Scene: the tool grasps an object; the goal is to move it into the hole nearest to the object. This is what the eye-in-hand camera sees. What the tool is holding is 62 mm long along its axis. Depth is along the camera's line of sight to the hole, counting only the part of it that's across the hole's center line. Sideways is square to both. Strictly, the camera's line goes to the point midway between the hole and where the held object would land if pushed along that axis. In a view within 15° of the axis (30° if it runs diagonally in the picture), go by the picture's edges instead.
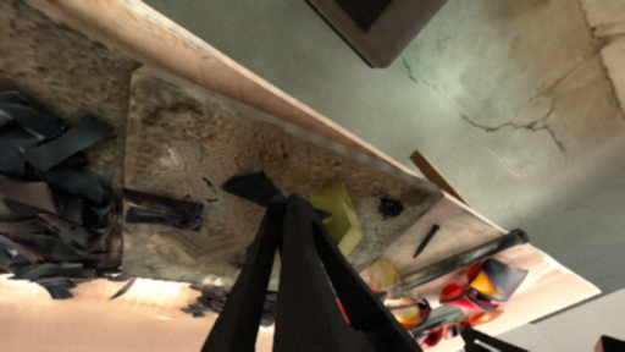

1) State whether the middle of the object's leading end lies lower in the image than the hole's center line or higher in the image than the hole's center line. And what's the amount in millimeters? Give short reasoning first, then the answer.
Leading end at (319, 221), hole at (321, 222)
Gap along the axis ≈ 3.4 mm
Pushed straight in, it lands at (321, 222)
Its miss has a component of 0.2 px up in the image
Scale that way ≈ 1.71 px/mm
Offset = 0.2 / 1.71 = 0.1 mm
Final answer: higher, 0.1 mm
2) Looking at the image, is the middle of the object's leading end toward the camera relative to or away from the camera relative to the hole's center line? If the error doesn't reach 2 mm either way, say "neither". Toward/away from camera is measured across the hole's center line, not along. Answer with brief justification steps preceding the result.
Leading end at (319, 221), hole at (321, 222)
Gap along the axis ≈ 3.4 mm
Pushed straight in, it lands at (321, 222)
Its miss has a component of 0.7 px away from the camera
Scale that way ≈ 1.6 px/mm
Offset = 0.7 / 1.6 = 0.4 mm
Final answer: neither
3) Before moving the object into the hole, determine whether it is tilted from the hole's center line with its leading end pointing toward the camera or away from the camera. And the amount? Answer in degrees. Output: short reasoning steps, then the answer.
If it were straight, the object would be seen about 20° from end-on
It's seen about 37° from end-on
Its tail end leans 37 - 20 = 17° away from the camera, so its leading end points toward the camera
Final answer: toward, 17 degrees
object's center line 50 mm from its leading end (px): (256, 187)
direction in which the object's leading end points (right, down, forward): [0.56, 0.43, 0.71]
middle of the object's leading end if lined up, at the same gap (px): (319, 221)
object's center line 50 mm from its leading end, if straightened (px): (279, 200)
